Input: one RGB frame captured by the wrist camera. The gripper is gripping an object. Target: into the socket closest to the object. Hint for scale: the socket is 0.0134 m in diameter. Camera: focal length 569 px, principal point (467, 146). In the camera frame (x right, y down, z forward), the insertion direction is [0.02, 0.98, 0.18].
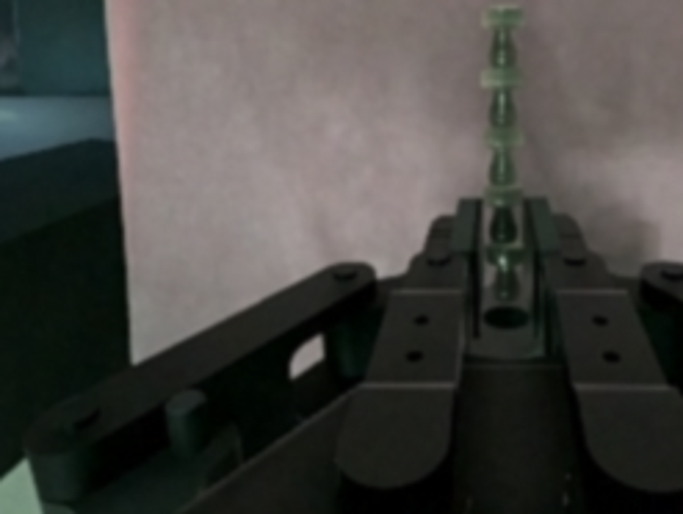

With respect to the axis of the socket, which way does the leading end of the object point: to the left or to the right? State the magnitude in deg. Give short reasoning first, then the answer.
Leading end at (506, 300)
50 mm back along its center line: (504, 122)
If it were straight, that would be at (505, 124)
The difference has a component of 0.8 px to the left
At about 3.7 px/mm, that's 0.8 / 3.7 = 0.2 mm
Its rear end leans asin(0.2 / 50) = 0° that way
=> 0 degrees
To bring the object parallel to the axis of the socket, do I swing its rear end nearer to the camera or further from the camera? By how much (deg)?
7 degrees nearer
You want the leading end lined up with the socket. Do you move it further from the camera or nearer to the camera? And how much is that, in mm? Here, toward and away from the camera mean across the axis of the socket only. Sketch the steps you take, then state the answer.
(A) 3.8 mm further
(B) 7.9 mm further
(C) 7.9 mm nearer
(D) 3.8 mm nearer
Leading end at (506, 300), socket at (506, 317)
Gap along the axis ≈ 3.1 mm
Pushed straight in, it lands at (506, 310)
Its miss has a component of 6.4 px further from the camera
Scale that way ≈ 1.68 px/mm
Offset = 6.4 / 1.68 = 3.8 mm
=> D
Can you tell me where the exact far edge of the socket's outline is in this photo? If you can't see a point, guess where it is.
(506, 306)
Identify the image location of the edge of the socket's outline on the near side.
(506, 329)
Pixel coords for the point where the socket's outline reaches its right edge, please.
(530, 317)
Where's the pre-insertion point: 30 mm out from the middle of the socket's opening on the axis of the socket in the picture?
(505, 212)
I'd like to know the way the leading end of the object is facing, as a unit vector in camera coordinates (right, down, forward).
[0.02, 1.00, 0.06]
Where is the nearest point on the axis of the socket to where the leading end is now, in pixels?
(506, 306)
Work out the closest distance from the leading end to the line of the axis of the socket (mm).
3.8
